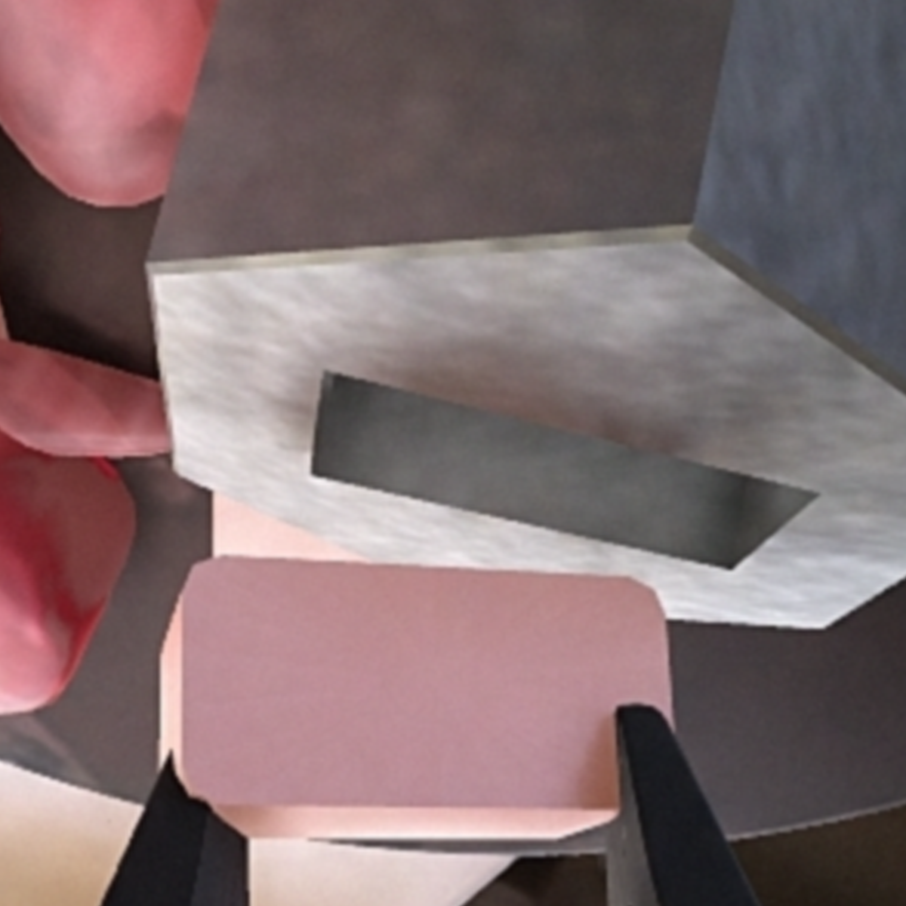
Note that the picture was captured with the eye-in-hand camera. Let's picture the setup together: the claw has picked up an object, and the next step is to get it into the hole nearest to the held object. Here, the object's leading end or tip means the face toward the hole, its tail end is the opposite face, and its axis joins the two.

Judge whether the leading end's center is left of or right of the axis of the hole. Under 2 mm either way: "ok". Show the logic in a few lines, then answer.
Leading end at (399, 602), hole at (544, 482)
Gap along the axis ≈ 12.1 mm
Pushed straight in, it lands at (428, 472)
Its miss has a component of 114.7 px left
Scale that way ≈ 11.68 px/mm
Offset = 114.7 / 11.68 = 9.8 mm
=> Left
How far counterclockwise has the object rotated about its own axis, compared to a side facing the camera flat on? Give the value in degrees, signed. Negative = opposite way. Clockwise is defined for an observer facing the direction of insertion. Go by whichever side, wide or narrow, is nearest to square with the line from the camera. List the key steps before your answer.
Across its leading end, its midline runs from (176, 593) to (607, 611)
Square to the camera, that would run from (179, 610) to (623, 595)
So it's rolled about 15° clockwise
=> -15
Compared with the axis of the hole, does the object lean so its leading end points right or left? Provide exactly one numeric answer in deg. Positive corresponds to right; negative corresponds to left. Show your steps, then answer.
Leading end at (399, 602)
10 mm back along its center line: (403, 717)
If it were straight, that would be at (374, 714)
The difference has a component of 28.3 px right
At about 11.95 px/mm, that's 28.3 / 11.95 = 2.4 mm
Its tail end leans asin(2.4 / 10) = 14° that way, so its leading end points left
=> -14
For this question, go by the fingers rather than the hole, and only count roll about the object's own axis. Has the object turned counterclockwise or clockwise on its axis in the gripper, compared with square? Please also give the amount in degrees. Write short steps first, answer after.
Across its leading end, its midline runs from (176, 593) to (607, 611)
Square in the fingers, that would run from (180, 612) to (624, 593)
So it's rolled about 17° clockwise
=> 17 degrees clockwise
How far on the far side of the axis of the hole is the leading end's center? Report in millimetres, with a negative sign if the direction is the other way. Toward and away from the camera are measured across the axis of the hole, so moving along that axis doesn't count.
2.9
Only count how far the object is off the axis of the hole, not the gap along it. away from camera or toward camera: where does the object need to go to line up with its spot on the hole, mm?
toward camera, 2.9 mm
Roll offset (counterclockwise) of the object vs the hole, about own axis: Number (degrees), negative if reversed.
-8
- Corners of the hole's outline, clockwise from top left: (321, 369), (824, 491), (726, 575), (308, 475)
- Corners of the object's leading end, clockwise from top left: (188, 552), (658, 575), (564, 642), (166, 627)
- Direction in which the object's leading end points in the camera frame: [-0.02, -0.98, 0.20]
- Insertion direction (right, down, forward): [0.22, -0.95, 0.21]
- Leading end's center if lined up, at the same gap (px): (516, 616)
